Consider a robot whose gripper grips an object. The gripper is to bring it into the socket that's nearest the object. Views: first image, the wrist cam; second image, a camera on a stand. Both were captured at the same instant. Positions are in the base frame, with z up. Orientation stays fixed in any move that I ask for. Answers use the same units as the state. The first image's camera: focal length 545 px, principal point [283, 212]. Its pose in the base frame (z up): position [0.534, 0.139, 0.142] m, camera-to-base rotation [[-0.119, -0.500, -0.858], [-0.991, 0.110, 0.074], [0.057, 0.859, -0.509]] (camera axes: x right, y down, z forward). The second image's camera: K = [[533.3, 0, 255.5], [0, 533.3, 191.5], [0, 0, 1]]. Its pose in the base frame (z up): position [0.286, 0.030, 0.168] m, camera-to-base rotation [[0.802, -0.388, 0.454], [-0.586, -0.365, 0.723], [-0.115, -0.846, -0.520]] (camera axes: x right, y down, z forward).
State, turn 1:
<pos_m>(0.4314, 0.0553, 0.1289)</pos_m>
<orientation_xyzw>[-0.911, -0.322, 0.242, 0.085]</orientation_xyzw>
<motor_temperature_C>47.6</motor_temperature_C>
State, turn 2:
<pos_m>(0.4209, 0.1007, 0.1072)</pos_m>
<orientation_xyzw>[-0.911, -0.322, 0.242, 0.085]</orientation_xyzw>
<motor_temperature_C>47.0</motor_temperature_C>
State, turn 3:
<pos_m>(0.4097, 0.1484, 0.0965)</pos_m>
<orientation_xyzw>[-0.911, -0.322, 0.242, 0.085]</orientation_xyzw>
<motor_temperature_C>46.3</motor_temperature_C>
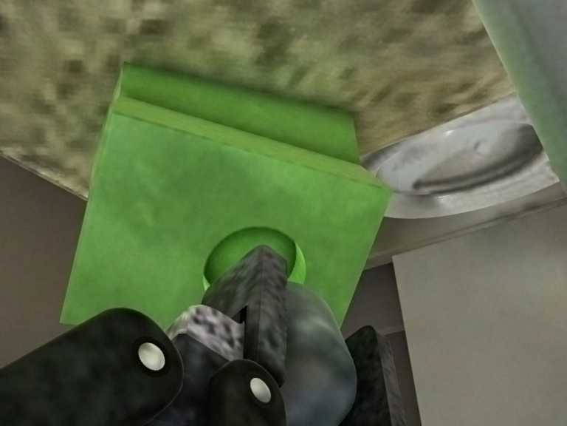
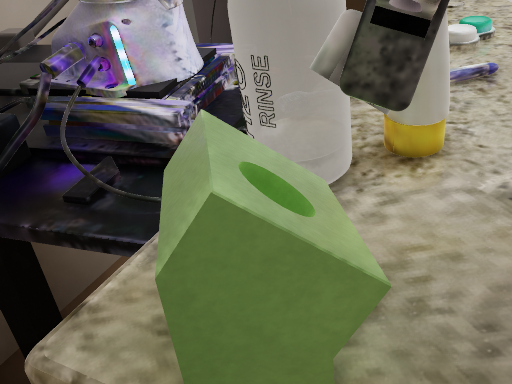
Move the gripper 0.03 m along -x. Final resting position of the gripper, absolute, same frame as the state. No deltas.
(0.3797, 0.1484, 0.0965)

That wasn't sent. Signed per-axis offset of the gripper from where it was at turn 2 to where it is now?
(-0.0112, 0.0477, -0.0107)

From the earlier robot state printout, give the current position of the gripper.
(0.4097, 0.1484, 0.0965)
